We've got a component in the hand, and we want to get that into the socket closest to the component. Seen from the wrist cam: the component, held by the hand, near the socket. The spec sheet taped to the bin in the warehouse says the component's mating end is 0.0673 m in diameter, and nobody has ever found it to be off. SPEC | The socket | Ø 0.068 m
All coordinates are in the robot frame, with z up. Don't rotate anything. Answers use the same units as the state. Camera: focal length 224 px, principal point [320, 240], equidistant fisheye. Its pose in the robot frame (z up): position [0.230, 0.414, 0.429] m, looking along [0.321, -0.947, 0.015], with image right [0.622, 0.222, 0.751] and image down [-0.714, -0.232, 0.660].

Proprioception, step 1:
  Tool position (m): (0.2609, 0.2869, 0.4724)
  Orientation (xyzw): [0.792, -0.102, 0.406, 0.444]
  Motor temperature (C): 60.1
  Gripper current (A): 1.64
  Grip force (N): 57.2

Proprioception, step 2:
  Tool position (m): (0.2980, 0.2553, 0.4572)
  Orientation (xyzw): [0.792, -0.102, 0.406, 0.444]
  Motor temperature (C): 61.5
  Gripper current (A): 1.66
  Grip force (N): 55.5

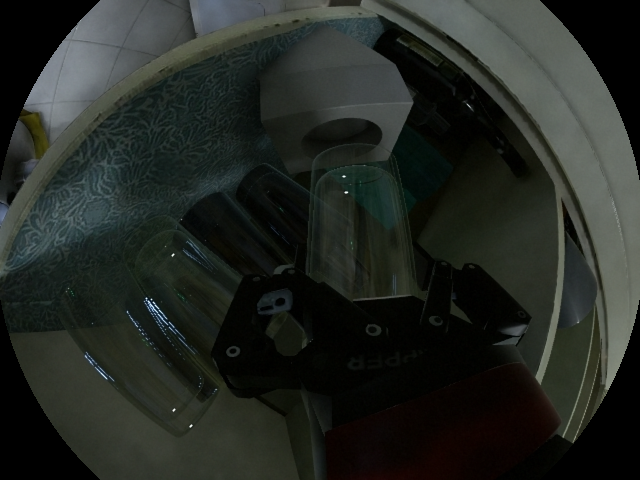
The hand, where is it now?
(0.2980, 0.2553, 0.4572)
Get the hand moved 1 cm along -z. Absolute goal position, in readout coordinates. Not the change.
(0.2980, 0.2553, 0.4472)
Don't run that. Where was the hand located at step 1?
(0.2609, 0.2869, 0.4724)
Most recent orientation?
[0.792, -0.102, 0.406, 0.444]
